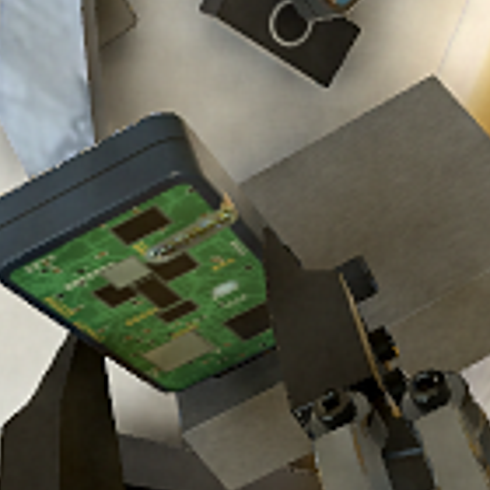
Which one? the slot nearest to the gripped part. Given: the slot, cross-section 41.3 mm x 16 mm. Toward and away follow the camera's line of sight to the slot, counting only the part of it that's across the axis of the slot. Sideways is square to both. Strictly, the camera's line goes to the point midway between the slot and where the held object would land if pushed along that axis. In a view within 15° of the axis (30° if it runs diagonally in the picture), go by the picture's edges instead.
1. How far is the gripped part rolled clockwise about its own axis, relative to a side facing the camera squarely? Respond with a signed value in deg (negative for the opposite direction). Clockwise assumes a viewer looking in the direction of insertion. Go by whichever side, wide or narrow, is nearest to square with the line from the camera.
24.5
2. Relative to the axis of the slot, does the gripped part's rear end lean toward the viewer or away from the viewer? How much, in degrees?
25.8° toward
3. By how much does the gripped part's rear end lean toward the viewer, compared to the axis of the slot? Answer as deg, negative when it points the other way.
25.8
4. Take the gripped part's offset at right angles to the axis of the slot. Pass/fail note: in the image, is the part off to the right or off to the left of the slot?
Off to the left
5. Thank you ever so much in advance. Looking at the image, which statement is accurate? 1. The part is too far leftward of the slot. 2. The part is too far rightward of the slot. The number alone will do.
1
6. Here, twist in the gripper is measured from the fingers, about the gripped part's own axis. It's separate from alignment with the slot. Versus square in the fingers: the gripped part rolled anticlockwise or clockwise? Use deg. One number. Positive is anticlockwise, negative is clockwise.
0.9
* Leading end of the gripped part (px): (237, 334)
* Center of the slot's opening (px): (289, 316)
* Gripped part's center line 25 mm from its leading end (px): (191, 293)
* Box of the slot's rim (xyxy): [204, 253, 380, 380]
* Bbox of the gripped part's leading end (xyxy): [157, 270, 323, 398]
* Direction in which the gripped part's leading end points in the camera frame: [0.37, 0.54, 0.76]
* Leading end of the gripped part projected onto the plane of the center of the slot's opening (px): (246, 346)
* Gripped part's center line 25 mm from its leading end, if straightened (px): (181, 254)
